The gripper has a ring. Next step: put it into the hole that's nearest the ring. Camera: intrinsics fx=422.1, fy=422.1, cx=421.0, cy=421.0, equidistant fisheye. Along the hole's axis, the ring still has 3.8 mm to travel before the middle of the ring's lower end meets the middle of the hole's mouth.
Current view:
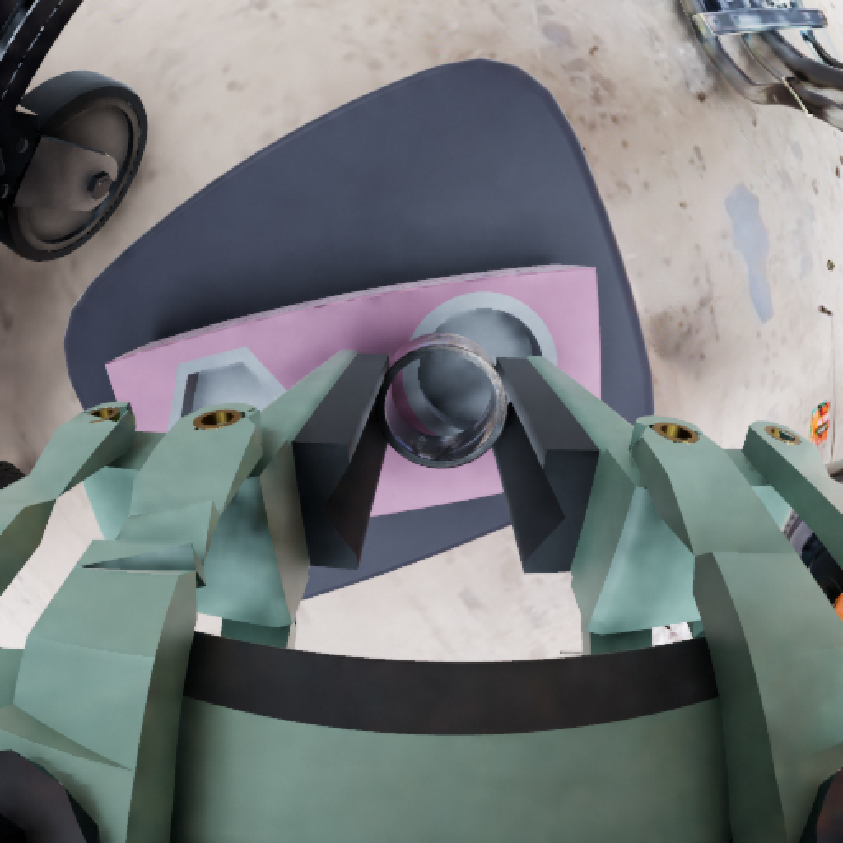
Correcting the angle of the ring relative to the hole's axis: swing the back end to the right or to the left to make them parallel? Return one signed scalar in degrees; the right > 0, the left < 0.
7
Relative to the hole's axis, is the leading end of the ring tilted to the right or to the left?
Right
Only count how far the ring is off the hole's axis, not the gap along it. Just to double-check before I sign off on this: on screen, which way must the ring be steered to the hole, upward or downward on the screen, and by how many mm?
Upward, 3 mm
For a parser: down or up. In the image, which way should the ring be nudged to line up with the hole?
up
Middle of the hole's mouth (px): [483, 372]
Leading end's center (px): [441, 390]
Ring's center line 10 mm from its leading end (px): [441, 403]
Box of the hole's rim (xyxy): [418, 308, 542, 432]
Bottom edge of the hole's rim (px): [480, 432]
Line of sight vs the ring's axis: 18 degrees
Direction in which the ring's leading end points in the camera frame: [0.04, -0.37, 0.93]
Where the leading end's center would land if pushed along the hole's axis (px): [439, 386]
